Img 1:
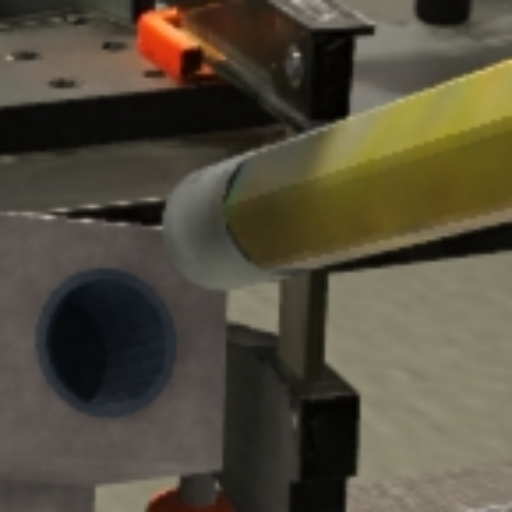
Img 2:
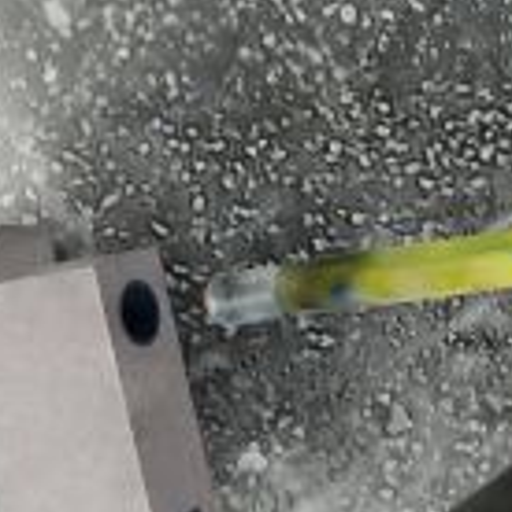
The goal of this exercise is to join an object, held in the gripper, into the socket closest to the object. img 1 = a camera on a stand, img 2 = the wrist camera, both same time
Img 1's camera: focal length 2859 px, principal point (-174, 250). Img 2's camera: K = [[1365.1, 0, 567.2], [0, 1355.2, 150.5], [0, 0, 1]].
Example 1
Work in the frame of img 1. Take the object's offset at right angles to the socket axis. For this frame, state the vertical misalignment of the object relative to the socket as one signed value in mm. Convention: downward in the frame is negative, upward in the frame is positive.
+5.1 mm
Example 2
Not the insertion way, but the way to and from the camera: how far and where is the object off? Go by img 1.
2.2 mm too far from the camera
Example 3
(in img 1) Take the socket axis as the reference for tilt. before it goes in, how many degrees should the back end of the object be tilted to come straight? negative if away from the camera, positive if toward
-2°
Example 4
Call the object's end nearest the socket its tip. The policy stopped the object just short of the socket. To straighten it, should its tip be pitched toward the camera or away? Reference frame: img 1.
Its tip should be pitched toward the camera.
